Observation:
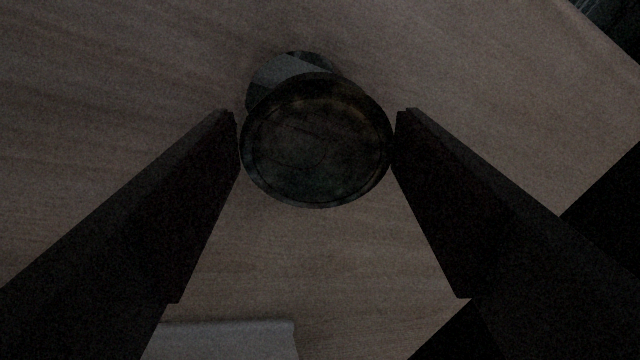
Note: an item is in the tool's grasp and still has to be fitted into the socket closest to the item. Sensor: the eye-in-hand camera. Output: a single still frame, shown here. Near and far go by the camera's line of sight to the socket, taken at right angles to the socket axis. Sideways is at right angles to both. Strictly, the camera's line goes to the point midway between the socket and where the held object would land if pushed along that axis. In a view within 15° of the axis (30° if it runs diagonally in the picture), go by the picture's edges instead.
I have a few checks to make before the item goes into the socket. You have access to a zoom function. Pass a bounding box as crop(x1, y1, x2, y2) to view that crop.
crop(170, 0, 410, 240)
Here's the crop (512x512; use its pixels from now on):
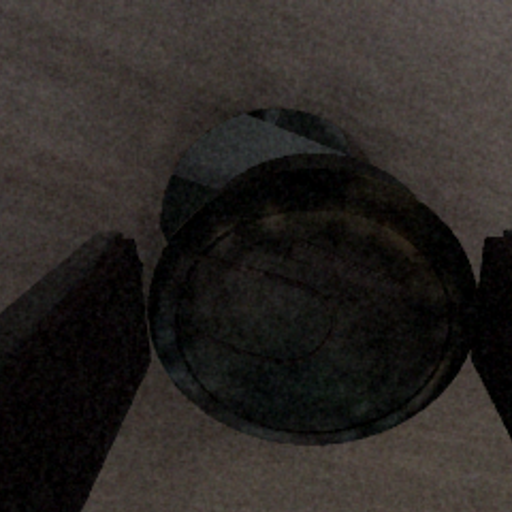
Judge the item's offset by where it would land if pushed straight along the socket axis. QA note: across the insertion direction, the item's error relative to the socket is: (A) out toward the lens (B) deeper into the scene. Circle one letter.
A
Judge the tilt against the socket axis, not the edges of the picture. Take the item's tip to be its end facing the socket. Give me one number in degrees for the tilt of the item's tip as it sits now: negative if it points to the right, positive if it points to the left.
-14°
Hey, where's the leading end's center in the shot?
[314, 278]
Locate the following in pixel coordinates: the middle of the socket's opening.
[274, 226]
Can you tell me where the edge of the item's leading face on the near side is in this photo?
[254, 164]
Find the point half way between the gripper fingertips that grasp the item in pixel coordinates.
[314, 300]
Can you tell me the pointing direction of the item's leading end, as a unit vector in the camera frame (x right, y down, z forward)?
[-0.02, -0.64, 0.77]
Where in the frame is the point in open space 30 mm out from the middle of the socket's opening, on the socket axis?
[315, 301]
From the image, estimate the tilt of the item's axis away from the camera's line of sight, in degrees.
31°
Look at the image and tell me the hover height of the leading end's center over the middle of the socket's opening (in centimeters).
2.75 cm
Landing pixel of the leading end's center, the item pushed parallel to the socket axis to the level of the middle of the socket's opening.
[276, 213]
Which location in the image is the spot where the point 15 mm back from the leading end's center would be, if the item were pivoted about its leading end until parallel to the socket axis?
[341, 326]
